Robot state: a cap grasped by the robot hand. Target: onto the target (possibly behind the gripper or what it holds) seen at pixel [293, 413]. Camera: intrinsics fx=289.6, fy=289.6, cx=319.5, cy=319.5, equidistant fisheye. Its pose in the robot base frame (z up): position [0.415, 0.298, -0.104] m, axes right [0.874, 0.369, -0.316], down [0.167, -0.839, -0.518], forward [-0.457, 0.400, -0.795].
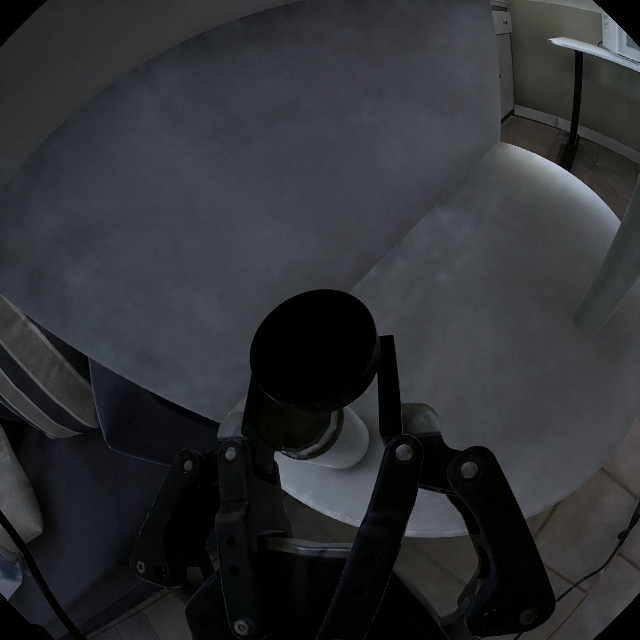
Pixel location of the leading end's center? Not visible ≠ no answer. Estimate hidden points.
(319, 356)
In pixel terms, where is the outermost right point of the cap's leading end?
(381, 346)
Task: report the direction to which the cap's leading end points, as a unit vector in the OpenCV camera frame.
[0.31, 0.59, 0.75]
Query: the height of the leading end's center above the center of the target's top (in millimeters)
34.5 mm
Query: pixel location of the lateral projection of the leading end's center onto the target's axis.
(257, 390)
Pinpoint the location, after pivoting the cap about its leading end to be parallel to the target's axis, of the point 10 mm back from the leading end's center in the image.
(309, 343)
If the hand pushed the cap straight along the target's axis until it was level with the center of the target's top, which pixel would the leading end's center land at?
(342, 386)
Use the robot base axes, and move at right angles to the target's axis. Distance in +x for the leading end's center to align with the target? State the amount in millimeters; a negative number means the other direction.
-18.6
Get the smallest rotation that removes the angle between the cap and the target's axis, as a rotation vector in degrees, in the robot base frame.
[5, 2, 0]
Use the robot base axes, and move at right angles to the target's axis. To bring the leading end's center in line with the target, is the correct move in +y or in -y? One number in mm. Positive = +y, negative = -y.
-19.5
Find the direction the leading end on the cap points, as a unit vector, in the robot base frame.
[0.03, -0.08, -1.00]
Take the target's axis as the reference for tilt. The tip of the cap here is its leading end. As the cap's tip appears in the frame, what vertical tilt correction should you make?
Tip tilted up
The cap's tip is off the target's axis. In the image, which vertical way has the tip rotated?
Down
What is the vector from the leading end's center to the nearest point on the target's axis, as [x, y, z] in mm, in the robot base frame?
[-18.6, -19.5, 0.0]
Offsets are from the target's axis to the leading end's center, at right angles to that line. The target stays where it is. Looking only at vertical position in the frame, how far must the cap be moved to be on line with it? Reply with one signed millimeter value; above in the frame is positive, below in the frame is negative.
-10.7 mm
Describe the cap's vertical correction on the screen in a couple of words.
Move it down
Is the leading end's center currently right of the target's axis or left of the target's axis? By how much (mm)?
Right, 24.7 mm
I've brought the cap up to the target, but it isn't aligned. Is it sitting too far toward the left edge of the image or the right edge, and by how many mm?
The right edge, 24.7 mm
